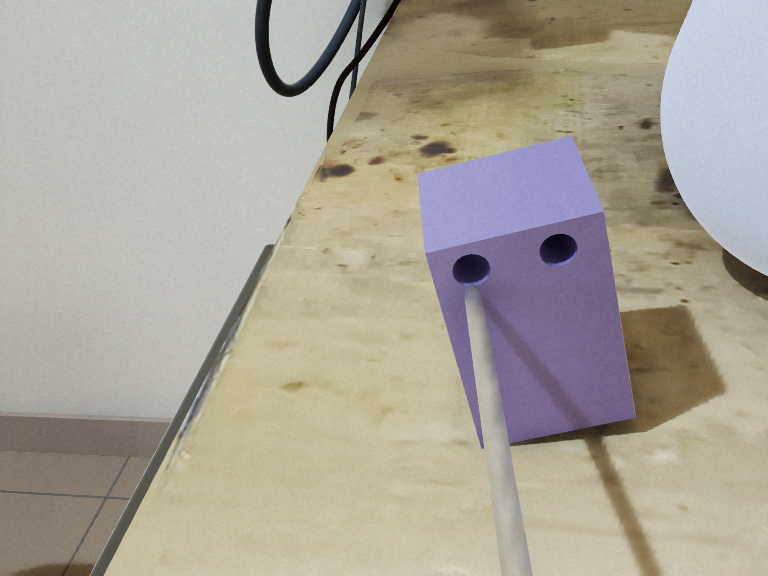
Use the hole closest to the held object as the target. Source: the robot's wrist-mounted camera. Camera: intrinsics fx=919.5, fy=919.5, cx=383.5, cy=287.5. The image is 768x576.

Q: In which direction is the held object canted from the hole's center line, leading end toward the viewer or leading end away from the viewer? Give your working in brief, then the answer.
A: If it were straight, the held object would be seen about 34° from end-on
It's seen about 22° from end-on
Its rear end leans 34 - 22 = 12° toward the viewer, so its leading end points away from the viewer
Answer: Away
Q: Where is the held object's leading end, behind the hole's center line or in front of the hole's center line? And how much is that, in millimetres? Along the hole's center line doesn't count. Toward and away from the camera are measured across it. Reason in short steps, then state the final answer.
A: Leading end at x=471, y=286, hole at x=471, y=270
Gap along the axis ≈ 0.3 mm
Pushed straight in, it lands at x=471, y=285
Its miss has a component of 15.1 px away from the viewer
Scale that way ≈ 3.25 px/mm
Offset = 15.1 / 3.25 = 4.6 mm
Answer: 4.6 mm behind
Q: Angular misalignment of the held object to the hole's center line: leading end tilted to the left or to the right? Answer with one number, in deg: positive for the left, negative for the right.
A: 0
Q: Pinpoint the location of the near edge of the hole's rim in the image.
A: x=468, y=254
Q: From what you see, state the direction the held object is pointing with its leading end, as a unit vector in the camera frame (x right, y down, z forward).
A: [0.03, -0.37, 0.93]
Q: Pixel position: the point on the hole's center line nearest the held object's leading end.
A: x=471, y=270
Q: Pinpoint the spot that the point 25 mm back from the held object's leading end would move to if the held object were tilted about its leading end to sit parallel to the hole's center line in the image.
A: x=481, y=345
